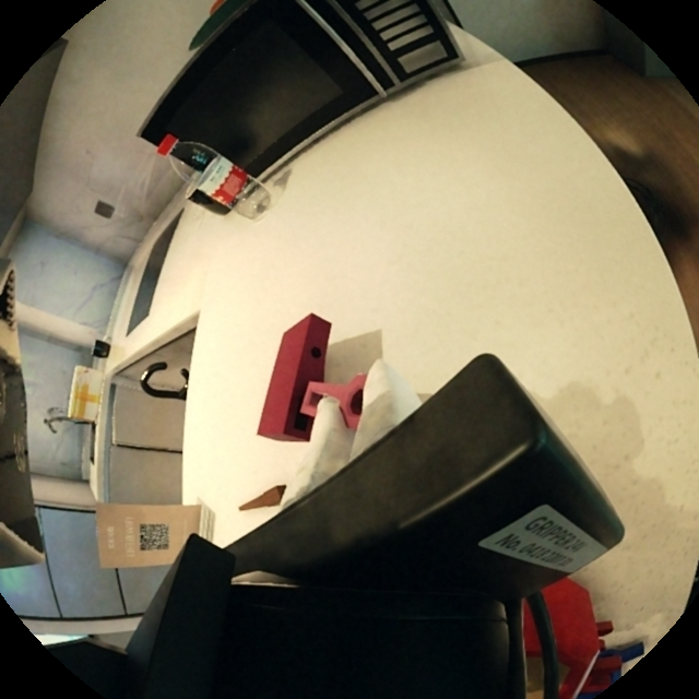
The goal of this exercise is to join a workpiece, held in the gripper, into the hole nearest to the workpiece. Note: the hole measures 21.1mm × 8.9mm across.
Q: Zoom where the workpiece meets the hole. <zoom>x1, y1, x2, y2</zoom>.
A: <zoom>280, 340, 390, 450</zoom>
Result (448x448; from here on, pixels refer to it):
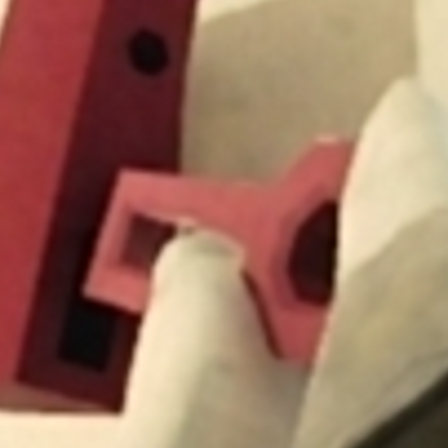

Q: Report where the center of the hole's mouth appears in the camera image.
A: (94, 300)

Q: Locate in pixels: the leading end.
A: (122, 238)

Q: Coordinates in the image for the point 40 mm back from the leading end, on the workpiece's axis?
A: (281, 270)

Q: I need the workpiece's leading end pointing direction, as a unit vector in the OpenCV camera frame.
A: [-0.61, 0.04, 0.79]

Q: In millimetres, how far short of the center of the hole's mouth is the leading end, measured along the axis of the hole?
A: 4 mm

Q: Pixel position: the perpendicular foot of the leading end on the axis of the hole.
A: (106, 298)

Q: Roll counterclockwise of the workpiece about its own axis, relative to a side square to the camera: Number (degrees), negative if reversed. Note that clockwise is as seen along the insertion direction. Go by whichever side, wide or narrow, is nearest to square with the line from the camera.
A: -7

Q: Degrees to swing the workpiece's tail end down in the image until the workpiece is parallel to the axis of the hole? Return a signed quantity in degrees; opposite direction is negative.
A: -13

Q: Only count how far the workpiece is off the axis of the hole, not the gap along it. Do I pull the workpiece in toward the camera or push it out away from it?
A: Pull it in toward the camera, 5 mm.

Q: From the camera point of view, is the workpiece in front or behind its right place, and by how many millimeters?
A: Behind, 5 mm

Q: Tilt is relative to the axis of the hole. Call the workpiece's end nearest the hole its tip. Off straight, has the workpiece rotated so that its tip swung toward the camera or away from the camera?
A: Away from the camera

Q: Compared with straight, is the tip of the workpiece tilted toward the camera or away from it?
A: The tip is tilted 3° away from the camera.
